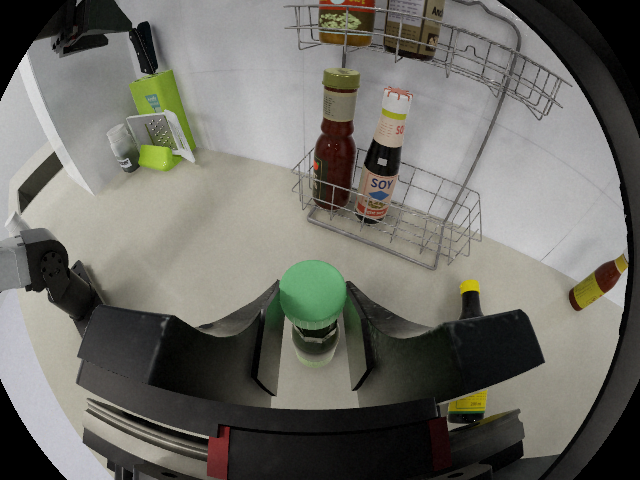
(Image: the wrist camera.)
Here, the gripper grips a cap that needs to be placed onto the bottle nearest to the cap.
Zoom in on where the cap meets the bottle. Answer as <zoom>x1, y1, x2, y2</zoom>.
<zoom>260, 250, 360, 350</zoom>
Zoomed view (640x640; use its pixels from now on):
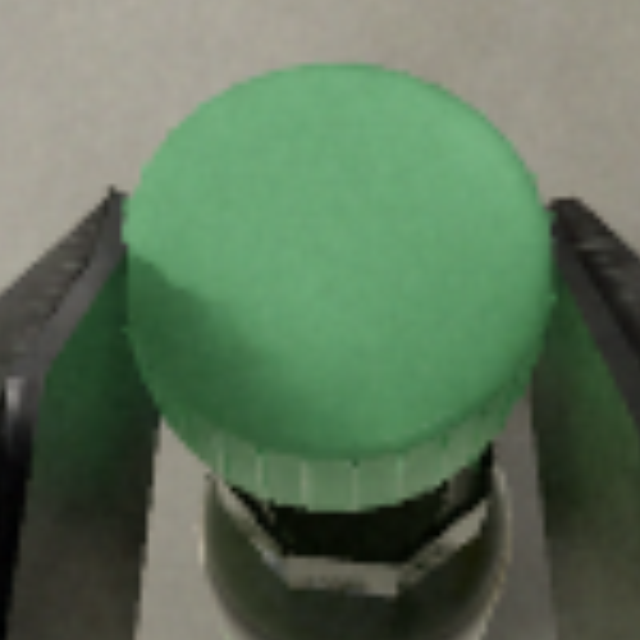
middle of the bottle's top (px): (357, 429)
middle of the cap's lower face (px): (335, 321)
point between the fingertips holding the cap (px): (337, 190)
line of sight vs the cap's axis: 21°
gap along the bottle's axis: 25.5 mm
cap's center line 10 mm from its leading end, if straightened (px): (335, 276)
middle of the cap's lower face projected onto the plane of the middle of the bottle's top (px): (336, 411)
